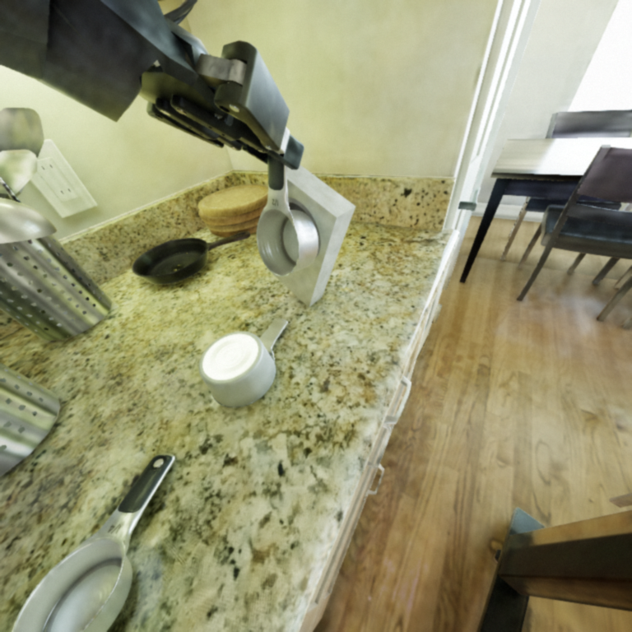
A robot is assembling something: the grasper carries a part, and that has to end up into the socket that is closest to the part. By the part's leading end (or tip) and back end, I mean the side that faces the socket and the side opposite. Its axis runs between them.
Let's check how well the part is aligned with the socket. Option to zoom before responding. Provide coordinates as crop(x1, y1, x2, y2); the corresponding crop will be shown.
crop(240, 180, 350, 290)
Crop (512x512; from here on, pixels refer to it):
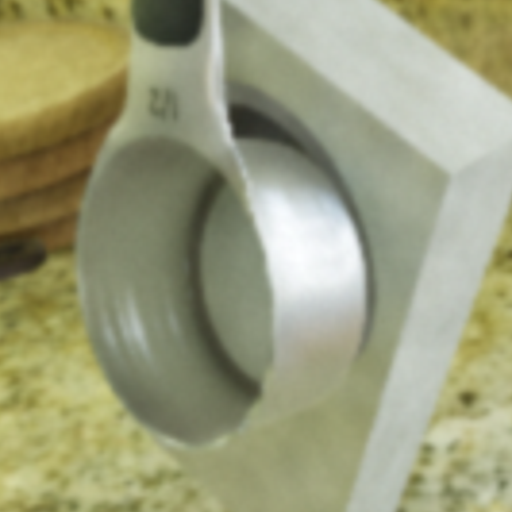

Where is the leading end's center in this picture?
(274, 281)

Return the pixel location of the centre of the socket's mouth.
(263, 239)

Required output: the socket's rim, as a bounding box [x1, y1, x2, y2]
[175, 102, 360, 359]

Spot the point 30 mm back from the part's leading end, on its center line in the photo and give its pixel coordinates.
(182, 295)

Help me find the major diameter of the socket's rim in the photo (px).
277 px

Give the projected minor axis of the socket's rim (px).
153 px

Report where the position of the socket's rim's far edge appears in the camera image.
(204, 275)

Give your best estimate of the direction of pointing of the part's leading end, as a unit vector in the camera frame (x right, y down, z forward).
[0.68, -0.32, 0.67]

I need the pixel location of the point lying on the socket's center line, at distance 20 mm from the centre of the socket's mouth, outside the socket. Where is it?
(209, 269)

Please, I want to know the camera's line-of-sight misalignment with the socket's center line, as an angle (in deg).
54°

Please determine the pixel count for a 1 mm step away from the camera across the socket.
2.1

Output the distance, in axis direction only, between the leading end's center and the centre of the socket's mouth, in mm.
16.6 mm

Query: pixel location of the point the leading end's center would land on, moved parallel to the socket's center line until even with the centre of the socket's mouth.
(318, 255)

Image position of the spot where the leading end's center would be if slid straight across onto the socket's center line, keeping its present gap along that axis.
(219, 264)

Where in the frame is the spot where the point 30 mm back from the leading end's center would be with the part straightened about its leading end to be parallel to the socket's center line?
(186, 333)

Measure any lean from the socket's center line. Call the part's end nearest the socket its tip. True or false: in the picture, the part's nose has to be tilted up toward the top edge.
True

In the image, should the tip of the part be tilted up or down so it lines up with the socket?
up

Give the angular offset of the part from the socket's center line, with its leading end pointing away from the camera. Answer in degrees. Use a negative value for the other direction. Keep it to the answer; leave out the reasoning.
+10

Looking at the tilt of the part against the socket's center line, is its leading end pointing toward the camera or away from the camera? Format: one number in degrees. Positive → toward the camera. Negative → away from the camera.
-10

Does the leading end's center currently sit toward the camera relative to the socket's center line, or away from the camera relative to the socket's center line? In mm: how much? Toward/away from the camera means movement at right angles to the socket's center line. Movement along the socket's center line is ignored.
Toward, 18.5 mm

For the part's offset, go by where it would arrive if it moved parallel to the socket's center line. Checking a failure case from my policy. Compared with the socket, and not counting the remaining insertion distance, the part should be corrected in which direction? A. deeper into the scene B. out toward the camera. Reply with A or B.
A
